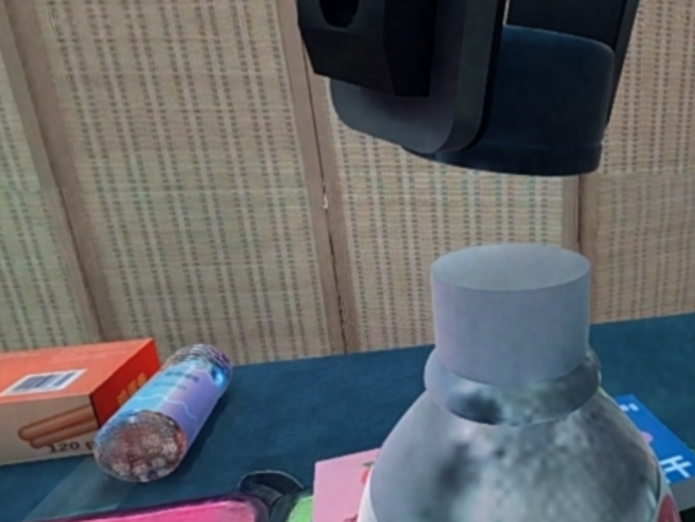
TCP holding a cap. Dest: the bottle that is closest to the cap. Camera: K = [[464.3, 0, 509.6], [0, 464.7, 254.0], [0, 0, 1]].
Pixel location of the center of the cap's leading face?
[500, 155]
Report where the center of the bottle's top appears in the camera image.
[510, 262]
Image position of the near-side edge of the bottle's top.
[511, 290]
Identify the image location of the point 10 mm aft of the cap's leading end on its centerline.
[507, 90]
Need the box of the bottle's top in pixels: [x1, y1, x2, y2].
[430, 242, 590, 289]
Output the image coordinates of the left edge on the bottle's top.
[430, 263]
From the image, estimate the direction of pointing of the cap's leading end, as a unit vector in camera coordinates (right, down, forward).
[-0.12, 0.93, 0.35]
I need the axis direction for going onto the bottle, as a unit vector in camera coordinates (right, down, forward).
[0.01, 0.96, 0.27]
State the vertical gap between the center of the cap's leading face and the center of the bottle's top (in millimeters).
17.8
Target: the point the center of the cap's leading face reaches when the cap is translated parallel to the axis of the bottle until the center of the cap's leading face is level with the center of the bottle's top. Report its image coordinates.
[502, 260]
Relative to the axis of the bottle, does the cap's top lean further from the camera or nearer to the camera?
nearer
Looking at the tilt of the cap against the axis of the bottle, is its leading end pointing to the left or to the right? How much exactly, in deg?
7° left
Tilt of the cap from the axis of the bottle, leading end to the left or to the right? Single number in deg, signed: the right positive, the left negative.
-7
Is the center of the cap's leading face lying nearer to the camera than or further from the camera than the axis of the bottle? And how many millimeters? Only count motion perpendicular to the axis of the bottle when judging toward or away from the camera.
1.1 mm further
